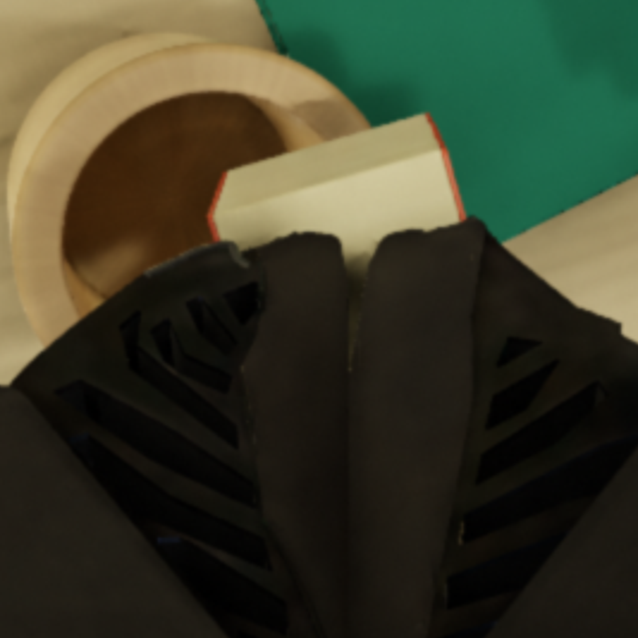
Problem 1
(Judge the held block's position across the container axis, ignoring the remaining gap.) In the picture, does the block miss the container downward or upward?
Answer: It misses upward in the picture.

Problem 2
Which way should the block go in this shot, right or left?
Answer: It should go left.

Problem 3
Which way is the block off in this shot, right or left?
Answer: It's off to the right.

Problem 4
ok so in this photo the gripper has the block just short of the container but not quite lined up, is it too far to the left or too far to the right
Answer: too far to the right

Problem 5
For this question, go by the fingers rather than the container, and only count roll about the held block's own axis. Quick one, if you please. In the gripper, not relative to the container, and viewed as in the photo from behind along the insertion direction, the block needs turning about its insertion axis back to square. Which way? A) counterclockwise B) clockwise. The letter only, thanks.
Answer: B

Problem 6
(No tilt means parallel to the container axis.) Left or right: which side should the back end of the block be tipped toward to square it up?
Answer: Right

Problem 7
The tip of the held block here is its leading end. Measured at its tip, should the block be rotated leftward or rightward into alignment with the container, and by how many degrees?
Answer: Leftward, 13°

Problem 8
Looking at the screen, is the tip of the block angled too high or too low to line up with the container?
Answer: Too high
